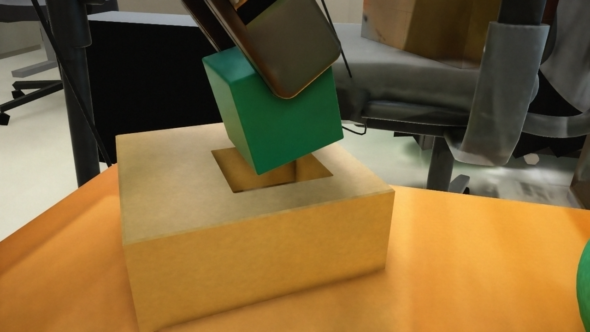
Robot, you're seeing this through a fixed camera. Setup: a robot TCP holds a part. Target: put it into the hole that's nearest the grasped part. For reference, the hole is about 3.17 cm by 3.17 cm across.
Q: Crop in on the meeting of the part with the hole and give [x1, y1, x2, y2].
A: [170, 20, 430, 280]
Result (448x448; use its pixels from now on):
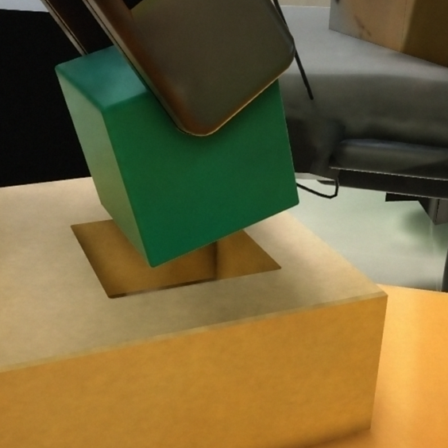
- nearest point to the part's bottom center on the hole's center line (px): x=169, y=210
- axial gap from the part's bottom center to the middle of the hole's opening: 7.2 mm

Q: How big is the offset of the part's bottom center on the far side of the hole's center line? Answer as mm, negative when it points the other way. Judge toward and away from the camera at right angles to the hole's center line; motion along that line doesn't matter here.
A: +2.5

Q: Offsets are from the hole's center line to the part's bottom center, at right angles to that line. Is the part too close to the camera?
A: No.

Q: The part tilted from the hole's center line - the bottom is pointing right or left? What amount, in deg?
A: 13° right

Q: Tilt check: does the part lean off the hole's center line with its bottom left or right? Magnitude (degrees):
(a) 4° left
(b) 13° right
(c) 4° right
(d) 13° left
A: b

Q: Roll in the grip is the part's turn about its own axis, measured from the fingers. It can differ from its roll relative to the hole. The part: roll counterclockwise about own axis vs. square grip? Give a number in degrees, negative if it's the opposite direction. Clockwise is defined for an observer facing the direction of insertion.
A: 0
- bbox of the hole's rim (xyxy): [69, 204, 283, 299]
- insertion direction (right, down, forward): [-0.01, 0.90, 0.44]
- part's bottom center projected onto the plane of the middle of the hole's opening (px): x=195, y=239

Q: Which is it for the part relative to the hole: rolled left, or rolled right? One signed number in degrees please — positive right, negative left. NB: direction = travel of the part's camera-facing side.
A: +3
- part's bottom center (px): x=195, y=205

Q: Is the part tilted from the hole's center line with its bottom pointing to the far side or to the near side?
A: far side

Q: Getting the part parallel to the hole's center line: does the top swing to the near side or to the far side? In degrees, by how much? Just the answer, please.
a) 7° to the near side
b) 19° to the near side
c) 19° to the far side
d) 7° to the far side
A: d
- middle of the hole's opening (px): x=170, y=245

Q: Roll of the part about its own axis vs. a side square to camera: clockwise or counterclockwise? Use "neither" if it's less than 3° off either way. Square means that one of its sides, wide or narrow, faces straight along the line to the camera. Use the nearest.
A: counterclockwise
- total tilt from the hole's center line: 15°
